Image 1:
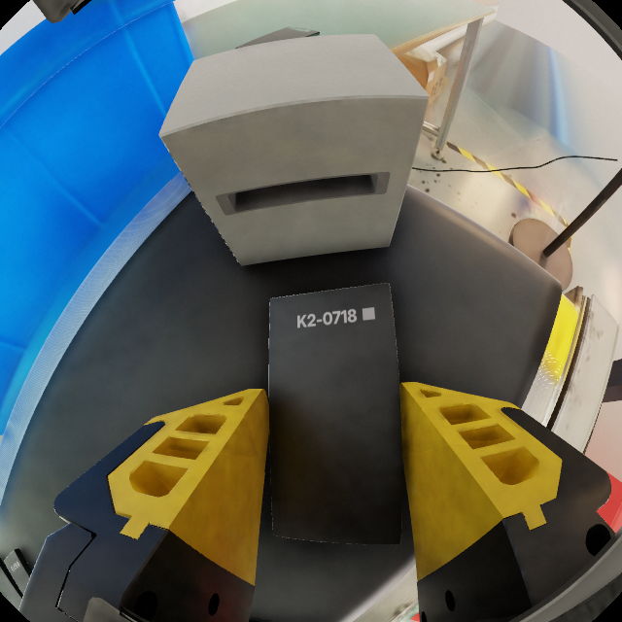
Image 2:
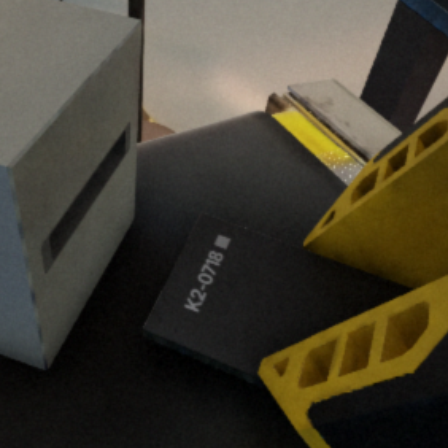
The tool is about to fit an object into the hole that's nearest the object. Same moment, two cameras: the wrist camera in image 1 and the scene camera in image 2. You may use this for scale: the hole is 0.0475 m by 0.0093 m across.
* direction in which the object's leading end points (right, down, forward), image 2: [-0.91, -0.34, 0.22]
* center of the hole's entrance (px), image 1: (303, 191)
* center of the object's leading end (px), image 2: (173, 270)
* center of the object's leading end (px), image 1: (328, 293)
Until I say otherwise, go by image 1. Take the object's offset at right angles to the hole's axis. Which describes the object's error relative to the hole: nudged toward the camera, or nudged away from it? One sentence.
It's nudged away from the camera.
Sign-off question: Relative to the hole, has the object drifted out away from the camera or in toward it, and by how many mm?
Out away from the camera, 27.8 mm
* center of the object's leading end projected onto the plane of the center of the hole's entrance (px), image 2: (100, 247)
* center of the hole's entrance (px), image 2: (92, 190)
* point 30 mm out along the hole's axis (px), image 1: (314, 274)
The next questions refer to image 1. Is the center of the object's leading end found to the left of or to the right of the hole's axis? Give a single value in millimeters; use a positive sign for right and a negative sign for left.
3.7
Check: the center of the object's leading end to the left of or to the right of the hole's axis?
right
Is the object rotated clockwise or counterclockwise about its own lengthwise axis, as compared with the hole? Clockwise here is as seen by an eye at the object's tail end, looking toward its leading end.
counterclockwise
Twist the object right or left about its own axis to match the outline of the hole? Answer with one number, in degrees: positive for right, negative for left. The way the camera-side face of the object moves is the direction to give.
13
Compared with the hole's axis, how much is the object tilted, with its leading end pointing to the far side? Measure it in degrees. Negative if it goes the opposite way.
0
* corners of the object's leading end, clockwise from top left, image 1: (269, 297), (389, 281), (390, 288), (275, 303)
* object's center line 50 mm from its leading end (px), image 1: (333, 435)
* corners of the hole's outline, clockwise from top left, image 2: (125, 129), (125, 154), (52, 262), (49, 236)
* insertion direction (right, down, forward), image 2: [-0.94, -0.29, 0.16]
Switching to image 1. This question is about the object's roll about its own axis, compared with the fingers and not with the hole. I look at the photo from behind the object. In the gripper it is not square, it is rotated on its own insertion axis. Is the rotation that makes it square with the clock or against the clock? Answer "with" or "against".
with
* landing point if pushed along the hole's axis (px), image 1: (320, 236)
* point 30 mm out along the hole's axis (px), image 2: (196, 220)
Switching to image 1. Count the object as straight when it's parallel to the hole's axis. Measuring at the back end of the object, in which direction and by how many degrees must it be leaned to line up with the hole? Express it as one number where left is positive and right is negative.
-5°
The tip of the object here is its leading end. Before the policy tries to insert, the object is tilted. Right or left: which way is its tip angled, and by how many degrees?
Right, 5 degrees
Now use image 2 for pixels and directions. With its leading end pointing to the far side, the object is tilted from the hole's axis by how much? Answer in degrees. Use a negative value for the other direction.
3
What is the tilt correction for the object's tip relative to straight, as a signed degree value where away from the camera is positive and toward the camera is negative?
-3°
